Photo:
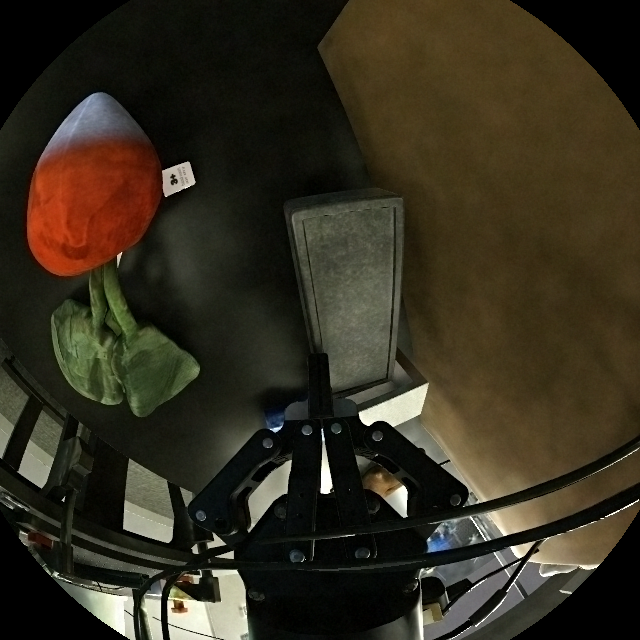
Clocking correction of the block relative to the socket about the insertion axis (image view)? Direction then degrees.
CCW 5 deg

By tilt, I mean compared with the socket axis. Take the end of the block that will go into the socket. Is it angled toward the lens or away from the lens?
Away from the lens

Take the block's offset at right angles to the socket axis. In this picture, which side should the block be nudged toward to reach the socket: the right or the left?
It should be nudged toward the right.

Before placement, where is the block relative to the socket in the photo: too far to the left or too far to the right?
It's too far to the left.

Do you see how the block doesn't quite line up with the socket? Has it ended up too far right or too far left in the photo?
It's ended up too far left.

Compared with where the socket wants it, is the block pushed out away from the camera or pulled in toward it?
Pushed out
